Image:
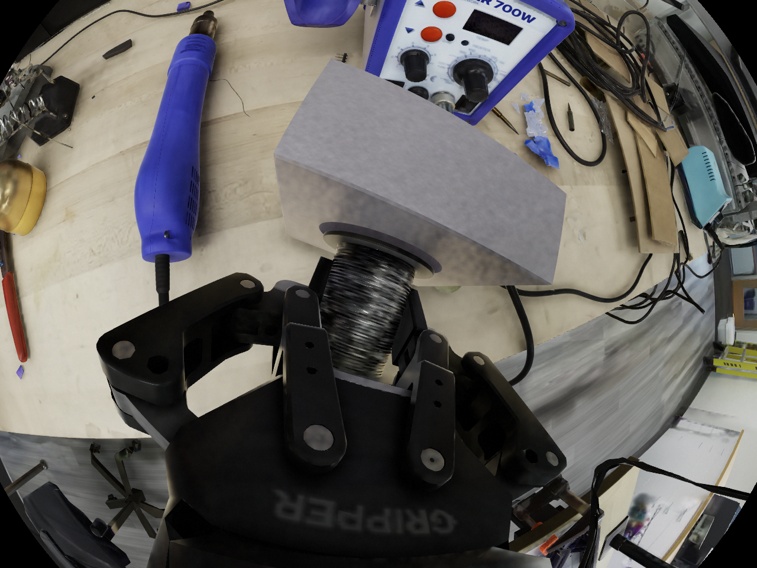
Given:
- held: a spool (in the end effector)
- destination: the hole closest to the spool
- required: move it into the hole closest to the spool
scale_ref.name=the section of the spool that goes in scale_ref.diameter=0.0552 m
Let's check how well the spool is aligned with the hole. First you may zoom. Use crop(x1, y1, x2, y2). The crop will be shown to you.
crop(270, 190, 490, 410)
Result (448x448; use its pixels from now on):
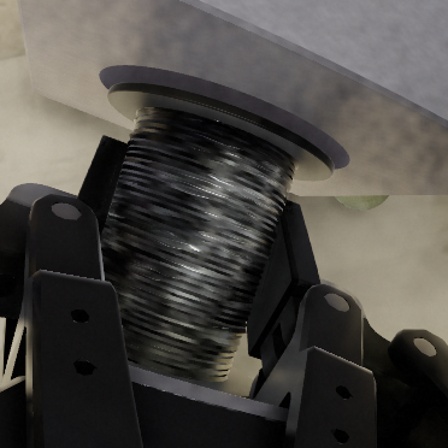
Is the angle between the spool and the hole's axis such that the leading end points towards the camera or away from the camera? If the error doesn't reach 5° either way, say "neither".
neither
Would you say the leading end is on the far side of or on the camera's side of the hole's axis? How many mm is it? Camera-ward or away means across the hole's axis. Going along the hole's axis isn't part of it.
far side, 6.3 mm
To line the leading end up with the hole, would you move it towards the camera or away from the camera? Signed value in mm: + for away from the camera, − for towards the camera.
-6.3
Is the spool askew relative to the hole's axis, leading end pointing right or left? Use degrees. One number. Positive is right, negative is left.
0
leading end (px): (221, 131)
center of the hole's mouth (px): (222, 122)
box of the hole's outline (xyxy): [100, 65, 349, 169]
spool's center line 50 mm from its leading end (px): (148, 336)
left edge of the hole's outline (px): (100, 80)
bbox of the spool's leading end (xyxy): [109, 81, 334, 174]
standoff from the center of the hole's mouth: 0.9 mm
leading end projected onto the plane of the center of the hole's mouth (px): (222, 128)
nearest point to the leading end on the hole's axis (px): (221, 126)
